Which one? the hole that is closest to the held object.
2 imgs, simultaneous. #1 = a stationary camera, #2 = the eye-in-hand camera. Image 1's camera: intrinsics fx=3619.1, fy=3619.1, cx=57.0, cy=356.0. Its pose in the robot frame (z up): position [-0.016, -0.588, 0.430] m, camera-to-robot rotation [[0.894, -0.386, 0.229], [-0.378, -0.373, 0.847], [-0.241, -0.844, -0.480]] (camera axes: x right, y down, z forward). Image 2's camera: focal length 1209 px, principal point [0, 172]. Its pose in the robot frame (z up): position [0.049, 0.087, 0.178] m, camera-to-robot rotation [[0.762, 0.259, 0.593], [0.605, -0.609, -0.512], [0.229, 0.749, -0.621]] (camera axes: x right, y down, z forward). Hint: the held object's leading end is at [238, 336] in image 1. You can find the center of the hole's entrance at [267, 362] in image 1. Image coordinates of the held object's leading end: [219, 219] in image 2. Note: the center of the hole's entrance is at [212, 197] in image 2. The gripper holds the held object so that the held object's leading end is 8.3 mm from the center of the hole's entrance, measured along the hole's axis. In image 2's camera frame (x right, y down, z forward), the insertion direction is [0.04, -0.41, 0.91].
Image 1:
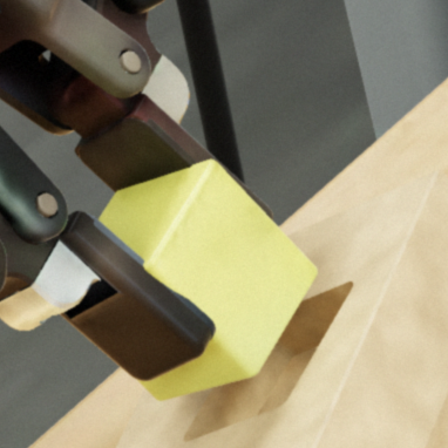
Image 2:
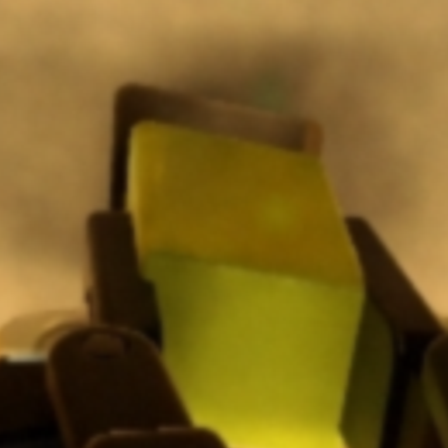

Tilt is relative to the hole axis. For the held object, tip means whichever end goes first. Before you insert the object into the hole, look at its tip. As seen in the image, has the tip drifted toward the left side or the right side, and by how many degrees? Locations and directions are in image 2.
The right side, 2 degrees
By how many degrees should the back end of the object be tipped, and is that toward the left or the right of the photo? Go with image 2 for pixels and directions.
2°, toward the right.
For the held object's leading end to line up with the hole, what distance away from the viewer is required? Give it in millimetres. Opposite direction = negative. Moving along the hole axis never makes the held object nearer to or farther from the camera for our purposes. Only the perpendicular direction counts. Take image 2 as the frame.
0.2
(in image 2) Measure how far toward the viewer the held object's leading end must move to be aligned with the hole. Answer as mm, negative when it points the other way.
-0.2
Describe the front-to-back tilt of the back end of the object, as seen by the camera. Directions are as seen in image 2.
Leaning away from the camera
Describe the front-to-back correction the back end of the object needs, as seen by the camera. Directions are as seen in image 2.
Leaning toward the camera
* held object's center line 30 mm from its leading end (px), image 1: [144, 238]
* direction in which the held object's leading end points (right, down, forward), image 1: [0.64, 0.64, 0.43]
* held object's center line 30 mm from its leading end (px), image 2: [244, 344]
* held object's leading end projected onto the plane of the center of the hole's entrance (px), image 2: [212, 196]
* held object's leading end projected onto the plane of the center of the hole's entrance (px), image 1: [266, 362]
